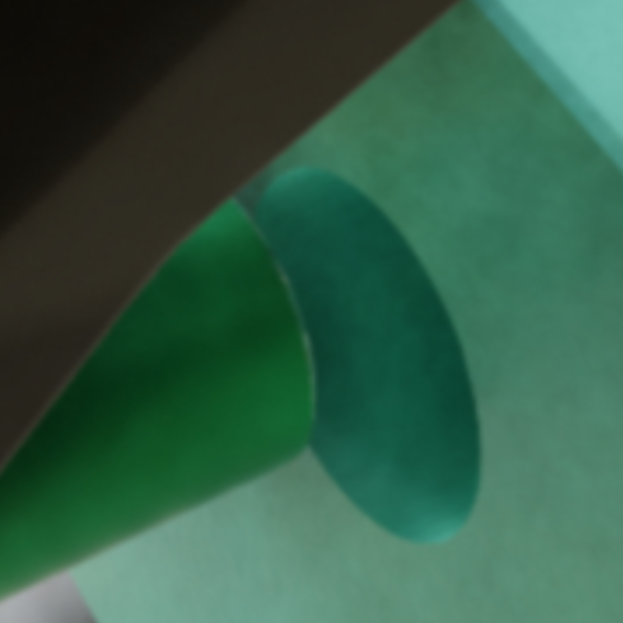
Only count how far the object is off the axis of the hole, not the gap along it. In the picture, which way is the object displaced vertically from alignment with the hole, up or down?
Up
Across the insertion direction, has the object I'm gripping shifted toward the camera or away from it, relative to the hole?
It has shifted away from the camera.
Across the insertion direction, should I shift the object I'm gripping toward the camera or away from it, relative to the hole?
I should shift it toward the camera.
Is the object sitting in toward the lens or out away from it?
out
